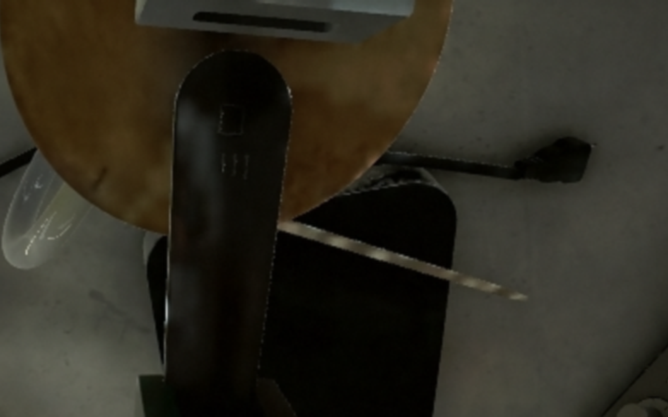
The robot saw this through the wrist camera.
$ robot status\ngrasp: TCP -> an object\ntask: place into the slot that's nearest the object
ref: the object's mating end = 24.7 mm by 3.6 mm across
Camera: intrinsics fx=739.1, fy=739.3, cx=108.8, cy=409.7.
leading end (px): [238, 51]
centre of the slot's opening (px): [265, 22]
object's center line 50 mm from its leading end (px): [216, 296]
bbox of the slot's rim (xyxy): [190, 10, 343, 33]
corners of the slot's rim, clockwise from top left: [197, 10], [343, 23], [328, 33], [190, 20]
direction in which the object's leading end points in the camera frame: [0.07, -0.99, -0.15]
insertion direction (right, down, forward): [0.07, -0.96, -0.27]
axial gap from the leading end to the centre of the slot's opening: 0.62 cm
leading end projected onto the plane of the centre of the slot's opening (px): [242, 18]
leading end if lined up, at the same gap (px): [261, 55]

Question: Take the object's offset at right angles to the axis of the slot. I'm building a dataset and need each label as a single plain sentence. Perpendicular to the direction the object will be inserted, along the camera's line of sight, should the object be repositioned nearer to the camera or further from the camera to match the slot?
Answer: It should be repositioned further from the camera.

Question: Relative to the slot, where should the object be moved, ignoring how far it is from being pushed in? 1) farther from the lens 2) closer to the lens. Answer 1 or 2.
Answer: 1

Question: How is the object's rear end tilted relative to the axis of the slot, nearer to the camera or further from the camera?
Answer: nearer

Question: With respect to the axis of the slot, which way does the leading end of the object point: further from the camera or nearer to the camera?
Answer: further

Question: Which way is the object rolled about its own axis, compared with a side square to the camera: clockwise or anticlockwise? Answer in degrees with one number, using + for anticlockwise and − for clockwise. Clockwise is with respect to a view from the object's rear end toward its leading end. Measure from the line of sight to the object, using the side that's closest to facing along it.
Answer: -11

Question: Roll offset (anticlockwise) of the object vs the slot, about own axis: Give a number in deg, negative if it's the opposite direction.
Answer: 0

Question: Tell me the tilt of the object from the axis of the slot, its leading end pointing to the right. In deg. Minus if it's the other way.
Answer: -1
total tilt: 7°
